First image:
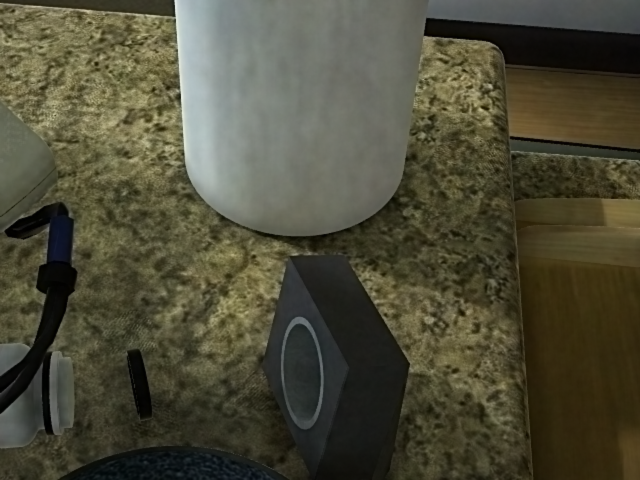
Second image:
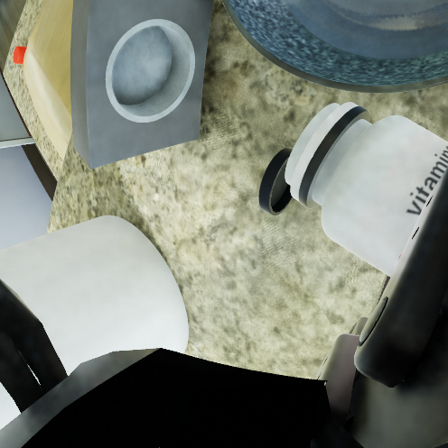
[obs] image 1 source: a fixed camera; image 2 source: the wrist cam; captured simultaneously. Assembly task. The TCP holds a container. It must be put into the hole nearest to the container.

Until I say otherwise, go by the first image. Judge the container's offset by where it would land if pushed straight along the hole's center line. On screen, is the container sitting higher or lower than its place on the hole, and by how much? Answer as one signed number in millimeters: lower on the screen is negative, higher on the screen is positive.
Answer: -2 mm
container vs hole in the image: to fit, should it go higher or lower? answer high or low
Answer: high
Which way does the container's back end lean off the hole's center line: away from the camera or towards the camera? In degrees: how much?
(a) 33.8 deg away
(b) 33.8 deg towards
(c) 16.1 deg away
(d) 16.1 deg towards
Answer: c
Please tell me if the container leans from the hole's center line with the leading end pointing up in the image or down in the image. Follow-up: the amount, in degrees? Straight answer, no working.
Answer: down, 0.7 deg
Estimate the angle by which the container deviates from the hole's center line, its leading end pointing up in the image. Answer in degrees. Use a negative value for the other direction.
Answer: -0.7
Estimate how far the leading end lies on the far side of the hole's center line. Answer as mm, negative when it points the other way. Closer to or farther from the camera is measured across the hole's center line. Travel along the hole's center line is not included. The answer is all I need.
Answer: -1
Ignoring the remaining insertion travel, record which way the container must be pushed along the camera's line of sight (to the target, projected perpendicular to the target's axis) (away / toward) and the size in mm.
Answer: Away, 1 mm
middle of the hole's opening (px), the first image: (301, 372)
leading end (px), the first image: (71, 392)
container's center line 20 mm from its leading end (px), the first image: (29, 394)
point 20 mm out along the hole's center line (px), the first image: (266, 375)
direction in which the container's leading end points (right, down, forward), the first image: [0.99, -0.04, 0.12]
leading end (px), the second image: (313, 144)
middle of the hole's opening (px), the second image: (152, 71)
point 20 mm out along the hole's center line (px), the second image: (169, 80)
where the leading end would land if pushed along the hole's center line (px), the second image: (154, 67)
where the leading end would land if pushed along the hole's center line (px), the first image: (302, 377)
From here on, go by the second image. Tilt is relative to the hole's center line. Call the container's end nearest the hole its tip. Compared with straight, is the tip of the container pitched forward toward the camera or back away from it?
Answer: The tip is pitched forward toward the camera.
